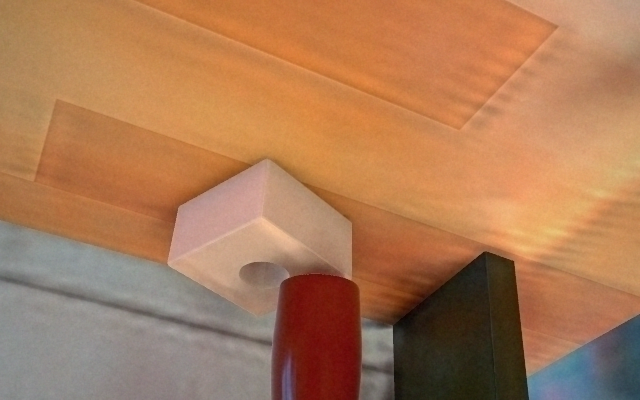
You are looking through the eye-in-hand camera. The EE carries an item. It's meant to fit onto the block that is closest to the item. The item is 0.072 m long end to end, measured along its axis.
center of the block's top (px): (259, 273)
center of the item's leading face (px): (319, 287)
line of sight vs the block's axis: 58°
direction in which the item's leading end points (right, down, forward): [0.04, -0.89, 0.46]
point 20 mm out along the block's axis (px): (251, 357)

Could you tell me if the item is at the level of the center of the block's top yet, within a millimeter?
no
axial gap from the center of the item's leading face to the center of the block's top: 5.1 mm
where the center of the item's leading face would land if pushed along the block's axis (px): (320, 266)
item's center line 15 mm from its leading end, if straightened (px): (317, 352)

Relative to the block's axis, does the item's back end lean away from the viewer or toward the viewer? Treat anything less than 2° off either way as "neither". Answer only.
away

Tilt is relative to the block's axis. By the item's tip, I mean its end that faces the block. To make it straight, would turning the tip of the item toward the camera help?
No

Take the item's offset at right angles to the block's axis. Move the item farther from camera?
Yes

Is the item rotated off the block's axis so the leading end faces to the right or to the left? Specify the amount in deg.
0°
